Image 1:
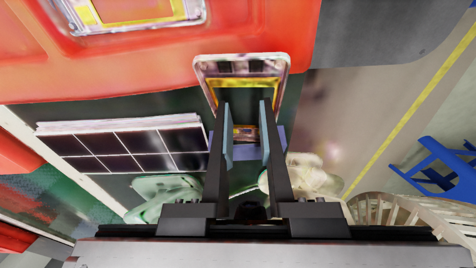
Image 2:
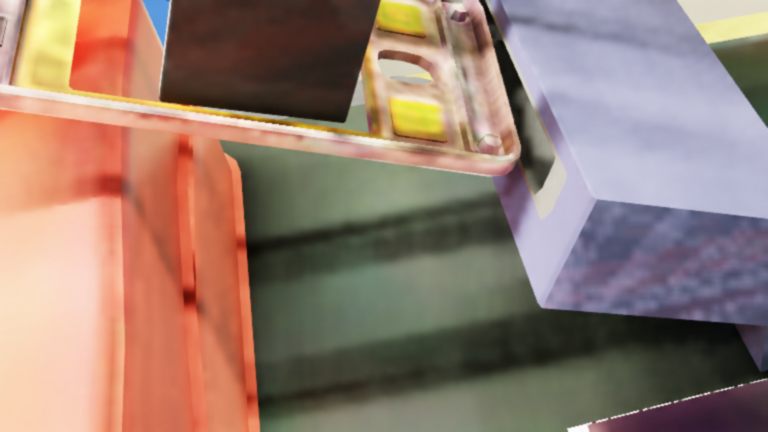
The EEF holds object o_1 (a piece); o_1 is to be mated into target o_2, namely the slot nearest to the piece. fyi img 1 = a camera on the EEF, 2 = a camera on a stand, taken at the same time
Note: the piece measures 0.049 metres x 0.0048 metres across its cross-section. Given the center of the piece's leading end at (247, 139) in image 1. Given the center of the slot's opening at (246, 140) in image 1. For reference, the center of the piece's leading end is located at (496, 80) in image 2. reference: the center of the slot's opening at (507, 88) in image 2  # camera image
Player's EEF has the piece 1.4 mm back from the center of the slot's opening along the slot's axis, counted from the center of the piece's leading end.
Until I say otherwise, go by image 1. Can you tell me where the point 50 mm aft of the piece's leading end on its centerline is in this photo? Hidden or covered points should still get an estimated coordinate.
(244, 111)
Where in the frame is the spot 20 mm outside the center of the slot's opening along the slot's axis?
(244, 131)
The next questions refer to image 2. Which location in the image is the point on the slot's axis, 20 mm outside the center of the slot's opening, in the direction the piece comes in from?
(403, 73)
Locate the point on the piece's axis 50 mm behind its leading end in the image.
(226, 36)
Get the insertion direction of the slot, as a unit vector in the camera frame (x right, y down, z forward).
[0.95, 0.10, 0.29]
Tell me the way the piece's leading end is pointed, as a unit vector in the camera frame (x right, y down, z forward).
[0.95, 0.12, 0.28]
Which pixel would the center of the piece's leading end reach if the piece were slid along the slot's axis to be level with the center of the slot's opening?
(504, 82)
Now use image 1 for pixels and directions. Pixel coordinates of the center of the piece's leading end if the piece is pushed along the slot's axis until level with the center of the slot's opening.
(248, 139)
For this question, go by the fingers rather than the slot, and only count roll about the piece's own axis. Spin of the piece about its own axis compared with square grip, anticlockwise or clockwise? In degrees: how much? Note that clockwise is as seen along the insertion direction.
clockwise, 6.2 deg
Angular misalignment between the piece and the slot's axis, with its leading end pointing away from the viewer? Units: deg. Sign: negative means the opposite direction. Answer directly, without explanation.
0.5
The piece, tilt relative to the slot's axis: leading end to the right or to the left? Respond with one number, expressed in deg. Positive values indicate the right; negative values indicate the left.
-1.3
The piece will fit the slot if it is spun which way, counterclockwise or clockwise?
counterclockwise
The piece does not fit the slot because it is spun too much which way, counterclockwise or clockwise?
clockwise
